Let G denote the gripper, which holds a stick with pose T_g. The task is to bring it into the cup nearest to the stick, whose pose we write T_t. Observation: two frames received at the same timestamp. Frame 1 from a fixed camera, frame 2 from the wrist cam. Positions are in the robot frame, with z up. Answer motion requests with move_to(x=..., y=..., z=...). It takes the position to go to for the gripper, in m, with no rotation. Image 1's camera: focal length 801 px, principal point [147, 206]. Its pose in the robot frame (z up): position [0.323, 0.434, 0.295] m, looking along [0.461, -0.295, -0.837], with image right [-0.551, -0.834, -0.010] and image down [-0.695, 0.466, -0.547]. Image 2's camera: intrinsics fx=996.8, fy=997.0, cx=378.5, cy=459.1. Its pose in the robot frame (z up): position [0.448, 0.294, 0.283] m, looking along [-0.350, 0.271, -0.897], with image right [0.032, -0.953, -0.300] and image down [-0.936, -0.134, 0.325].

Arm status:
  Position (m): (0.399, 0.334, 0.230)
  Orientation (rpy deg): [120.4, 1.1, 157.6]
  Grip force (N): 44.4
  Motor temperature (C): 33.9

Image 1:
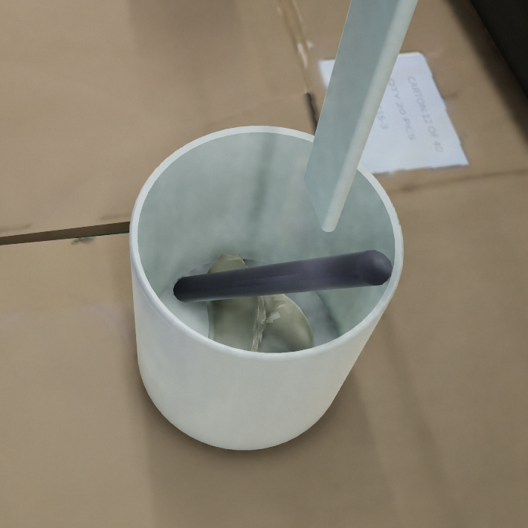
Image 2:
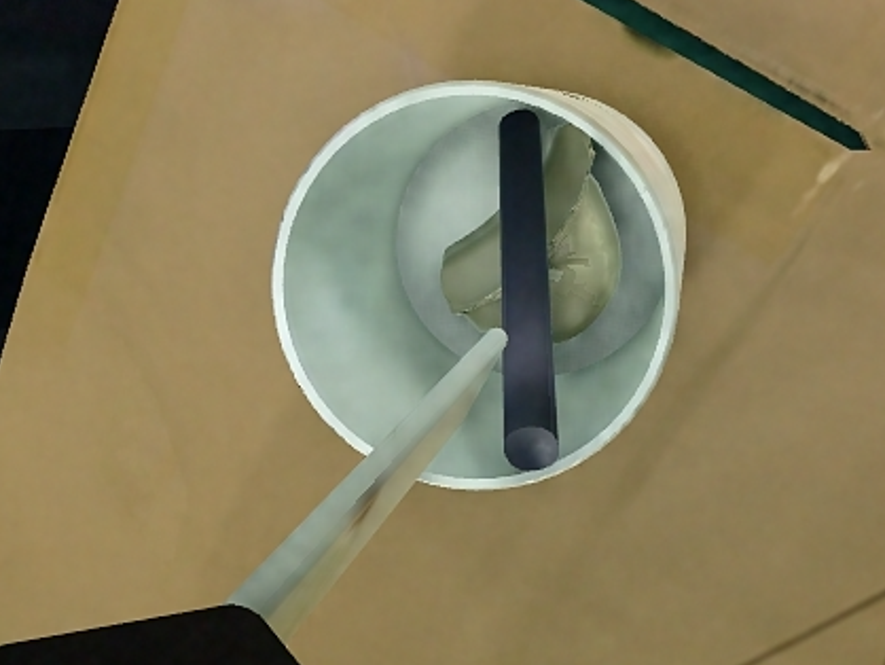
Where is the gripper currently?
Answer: (0.399, 0.334, 0.230)
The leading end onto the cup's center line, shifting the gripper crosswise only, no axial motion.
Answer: move_to(x=0.409, y=0.342, z=0.230)
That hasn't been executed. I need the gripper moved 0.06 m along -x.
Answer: move_to(x=0.339, y=0.334, z=0.230)
